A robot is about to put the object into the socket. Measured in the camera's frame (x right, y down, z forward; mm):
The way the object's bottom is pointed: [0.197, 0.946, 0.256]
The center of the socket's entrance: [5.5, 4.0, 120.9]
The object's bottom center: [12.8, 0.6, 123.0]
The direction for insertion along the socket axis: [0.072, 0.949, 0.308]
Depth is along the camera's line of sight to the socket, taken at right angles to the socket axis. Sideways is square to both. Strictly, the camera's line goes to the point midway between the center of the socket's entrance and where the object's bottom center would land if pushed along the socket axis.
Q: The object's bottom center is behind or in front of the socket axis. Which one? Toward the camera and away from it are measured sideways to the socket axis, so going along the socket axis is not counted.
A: Behind
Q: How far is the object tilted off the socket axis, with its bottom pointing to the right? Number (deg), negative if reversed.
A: +7
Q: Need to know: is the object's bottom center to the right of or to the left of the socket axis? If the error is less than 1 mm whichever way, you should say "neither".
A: Right
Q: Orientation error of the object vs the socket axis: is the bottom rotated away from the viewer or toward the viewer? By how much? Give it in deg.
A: Toward, 2°
